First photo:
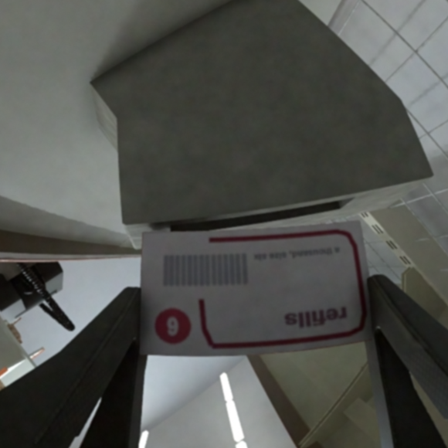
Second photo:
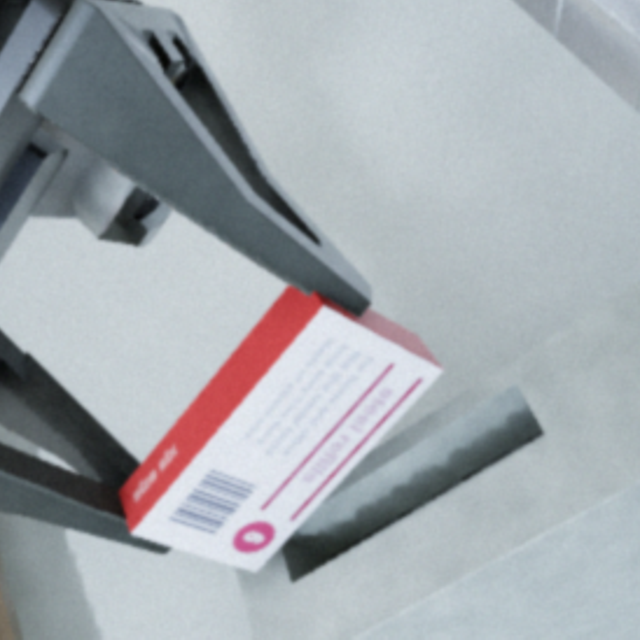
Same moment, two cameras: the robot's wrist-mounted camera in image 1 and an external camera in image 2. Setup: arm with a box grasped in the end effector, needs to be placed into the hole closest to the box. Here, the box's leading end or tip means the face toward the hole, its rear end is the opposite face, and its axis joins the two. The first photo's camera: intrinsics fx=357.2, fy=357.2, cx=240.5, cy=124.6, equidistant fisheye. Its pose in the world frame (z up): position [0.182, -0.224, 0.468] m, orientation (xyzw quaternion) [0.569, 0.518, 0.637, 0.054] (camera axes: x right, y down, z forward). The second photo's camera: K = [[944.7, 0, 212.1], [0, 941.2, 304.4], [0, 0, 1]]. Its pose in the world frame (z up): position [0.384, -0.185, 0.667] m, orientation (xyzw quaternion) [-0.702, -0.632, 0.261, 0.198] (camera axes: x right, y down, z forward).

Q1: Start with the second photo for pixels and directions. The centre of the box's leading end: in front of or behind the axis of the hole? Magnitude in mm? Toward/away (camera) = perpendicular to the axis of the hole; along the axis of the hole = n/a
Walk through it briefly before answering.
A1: The second photo: leading end at [335, 456], hole at [399, 486]
The first photo: leading end at [252, 234], hole at [265, 217]
Let g be the gap along the axis, d the offset away from the second photo's camera, and s the offset downward in the second photo
s ≈ 1.7 mm
In the second photo it looks 15.5 mm out along the axis: 0.59 g + 0.81 d - 0.01 s = 15.5
In the first photo it looks 4.2 mm out along the axis: 0.97 g - 0.22 d + 0.06 s = 4.2
Solving: g = 7.4 mm, d = 13.8 mm
=> 13.8 mm behind

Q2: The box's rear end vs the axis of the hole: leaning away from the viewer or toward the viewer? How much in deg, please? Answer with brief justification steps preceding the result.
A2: If it were straight, the box would be seen about 40° from end-on
It's seen about 47° from end-on
Its rear end leans 47 - 40 = 7° away from the viewer, so its leading end points toward the viewer
=> 7 deg away

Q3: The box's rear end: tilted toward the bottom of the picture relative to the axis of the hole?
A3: Yes

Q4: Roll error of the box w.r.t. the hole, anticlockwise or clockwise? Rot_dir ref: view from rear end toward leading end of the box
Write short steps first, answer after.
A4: Across its leading end, its midline runs from [247, 552] to [431, 351]
Matched to the hole, that would run from [241, 532] to [442, 370]
So it's rolled about 10° anticlockwise
=> Anticlockwise

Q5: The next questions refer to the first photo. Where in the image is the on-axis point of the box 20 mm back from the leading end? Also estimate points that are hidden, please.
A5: [256, 298]

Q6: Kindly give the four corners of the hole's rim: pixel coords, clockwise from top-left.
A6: [170, 225], [356, 196], [340, 208], [170, 235]

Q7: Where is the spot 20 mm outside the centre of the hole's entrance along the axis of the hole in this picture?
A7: [278, 273]

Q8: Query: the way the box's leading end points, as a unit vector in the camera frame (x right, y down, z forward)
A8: [-0.05, -0.83, 0.55]

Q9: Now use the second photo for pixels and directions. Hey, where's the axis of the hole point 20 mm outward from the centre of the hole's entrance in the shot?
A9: [349, 456]

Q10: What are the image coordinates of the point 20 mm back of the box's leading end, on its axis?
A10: [270, 430]

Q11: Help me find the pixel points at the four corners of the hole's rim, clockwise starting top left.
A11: [276, 532], [516, 382], [544, 434], [291, 584]

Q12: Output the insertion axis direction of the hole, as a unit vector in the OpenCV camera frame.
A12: [0.64, 0.44, 0.63]

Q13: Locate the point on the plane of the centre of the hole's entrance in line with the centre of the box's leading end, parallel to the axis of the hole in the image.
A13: [353, 467]

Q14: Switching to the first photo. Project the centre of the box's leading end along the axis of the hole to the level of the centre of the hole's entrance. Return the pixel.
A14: [247, 212]
